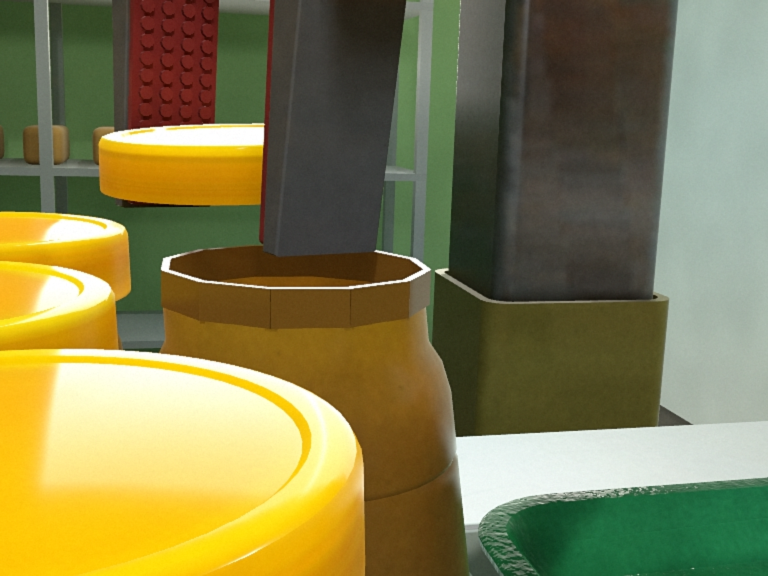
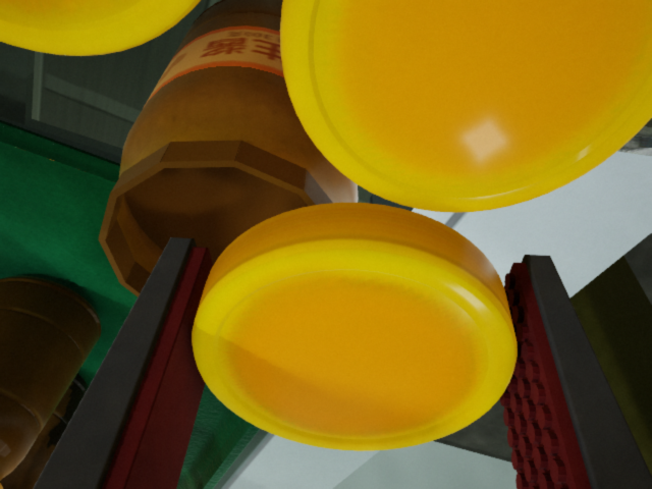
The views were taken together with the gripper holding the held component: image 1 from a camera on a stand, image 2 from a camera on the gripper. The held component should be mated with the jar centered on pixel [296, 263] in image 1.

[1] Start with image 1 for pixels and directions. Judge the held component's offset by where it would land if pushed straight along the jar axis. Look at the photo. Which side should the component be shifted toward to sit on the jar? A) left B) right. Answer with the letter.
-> B
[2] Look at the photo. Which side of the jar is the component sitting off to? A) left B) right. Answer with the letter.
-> A
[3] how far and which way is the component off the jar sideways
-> 11.3 mm left
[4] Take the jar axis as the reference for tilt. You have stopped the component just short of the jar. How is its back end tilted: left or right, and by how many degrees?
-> Left, 2.3°
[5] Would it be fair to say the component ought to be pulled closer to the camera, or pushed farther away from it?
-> pulled
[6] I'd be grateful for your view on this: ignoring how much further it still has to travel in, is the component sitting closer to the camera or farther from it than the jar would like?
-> farther
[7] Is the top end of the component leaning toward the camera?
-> Yes
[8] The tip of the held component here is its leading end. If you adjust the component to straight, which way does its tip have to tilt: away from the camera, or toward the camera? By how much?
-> Toward the camera, 3.0 degrees
